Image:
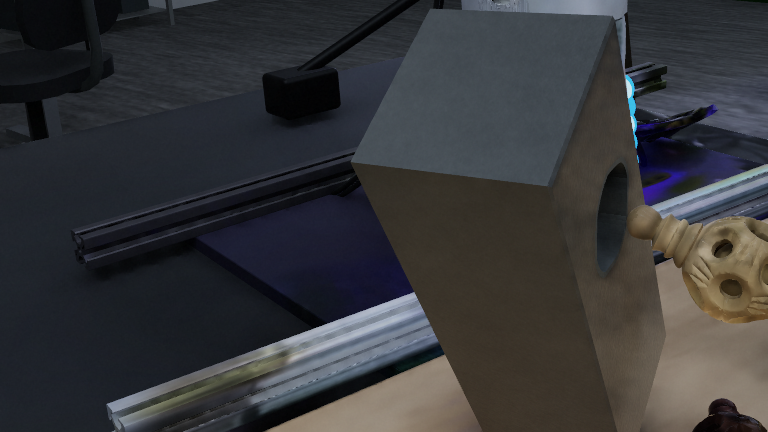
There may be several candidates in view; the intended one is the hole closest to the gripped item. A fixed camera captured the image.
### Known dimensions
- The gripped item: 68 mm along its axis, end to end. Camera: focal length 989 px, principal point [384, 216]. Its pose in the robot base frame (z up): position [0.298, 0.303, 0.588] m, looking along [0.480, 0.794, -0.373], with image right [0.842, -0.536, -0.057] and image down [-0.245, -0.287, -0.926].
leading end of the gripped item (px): [628, 215]
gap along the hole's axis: 2.8 mm
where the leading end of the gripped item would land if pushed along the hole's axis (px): [616, 213]

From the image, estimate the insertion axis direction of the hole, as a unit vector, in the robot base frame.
[-0.49, 0.87, 0.00]

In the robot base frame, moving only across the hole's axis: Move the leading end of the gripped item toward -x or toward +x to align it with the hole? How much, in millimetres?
2.3 mm -x

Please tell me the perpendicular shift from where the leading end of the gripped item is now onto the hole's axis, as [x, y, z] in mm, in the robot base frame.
[-2.3, -1.3, 0.2]

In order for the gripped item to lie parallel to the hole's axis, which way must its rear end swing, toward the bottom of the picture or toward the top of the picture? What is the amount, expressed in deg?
19 deg up

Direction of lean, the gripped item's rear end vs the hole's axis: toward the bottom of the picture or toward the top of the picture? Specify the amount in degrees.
19 deg down

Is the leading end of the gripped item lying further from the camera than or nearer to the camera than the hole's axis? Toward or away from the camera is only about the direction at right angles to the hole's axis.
further

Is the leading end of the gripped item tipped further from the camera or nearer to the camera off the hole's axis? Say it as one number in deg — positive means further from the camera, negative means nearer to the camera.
-10

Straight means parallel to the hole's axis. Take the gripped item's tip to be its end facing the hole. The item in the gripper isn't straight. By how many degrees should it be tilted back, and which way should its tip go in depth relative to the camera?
10°, tip away from the camera
